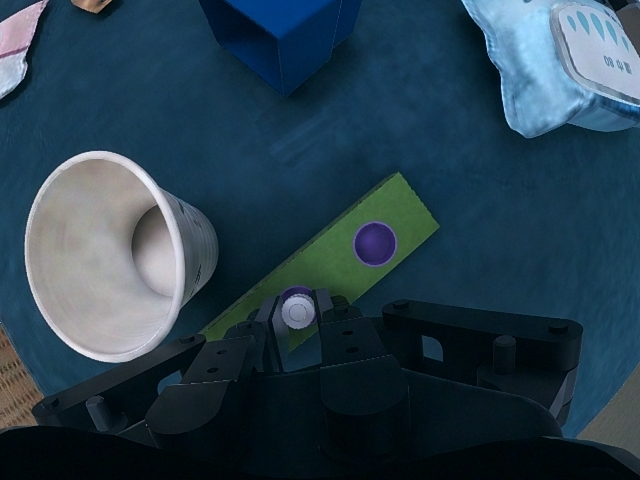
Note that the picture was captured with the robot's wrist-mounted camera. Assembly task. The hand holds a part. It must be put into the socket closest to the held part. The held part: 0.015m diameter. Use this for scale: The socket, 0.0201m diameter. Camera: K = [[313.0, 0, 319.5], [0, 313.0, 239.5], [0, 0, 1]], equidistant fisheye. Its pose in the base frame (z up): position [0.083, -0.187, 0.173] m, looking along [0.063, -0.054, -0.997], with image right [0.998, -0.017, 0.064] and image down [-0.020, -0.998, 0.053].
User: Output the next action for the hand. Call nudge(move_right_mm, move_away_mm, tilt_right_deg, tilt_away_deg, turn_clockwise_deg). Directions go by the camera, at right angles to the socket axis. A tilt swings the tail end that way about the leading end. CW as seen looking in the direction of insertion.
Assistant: nudge(-0.8, -0.2, 4, 11, 0)

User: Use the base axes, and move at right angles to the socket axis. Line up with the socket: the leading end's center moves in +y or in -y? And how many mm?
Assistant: +y, 0.3 mm

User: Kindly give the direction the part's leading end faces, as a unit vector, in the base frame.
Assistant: [0.06, -0.19, -0.98]

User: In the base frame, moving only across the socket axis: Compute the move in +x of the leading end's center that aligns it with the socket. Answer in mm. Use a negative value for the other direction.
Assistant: -0.8

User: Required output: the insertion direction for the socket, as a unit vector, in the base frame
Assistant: [0.00, 0.00, -1.00]

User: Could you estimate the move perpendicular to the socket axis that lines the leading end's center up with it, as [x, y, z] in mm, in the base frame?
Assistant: [-0.8, 0.3, 0.0]

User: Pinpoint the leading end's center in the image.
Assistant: (300, 309)

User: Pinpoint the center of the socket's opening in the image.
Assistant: (298, 307)

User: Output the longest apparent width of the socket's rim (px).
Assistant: 42 px

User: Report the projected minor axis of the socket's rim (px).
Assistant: 40 px

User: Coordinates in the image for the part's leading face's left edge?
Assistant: (284, 308)

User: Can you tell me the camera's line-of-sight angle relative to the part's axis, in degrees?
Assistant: 6 deg

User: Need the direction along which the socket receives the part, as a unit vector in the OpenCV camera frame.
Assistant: [-0.06, -0.05, 1.00]

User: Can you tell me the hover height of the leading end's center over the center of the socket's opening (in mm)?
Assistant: 1.8 mm

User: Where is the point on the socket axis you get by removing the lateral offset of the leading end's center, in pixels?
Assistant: (298, 308)

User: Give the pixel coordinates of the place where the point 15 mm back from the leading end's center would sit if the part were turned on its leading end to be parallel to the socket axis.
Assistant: (300, 318)

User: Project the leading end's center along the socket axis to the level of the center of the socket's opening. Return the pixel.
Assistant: (300, 308)
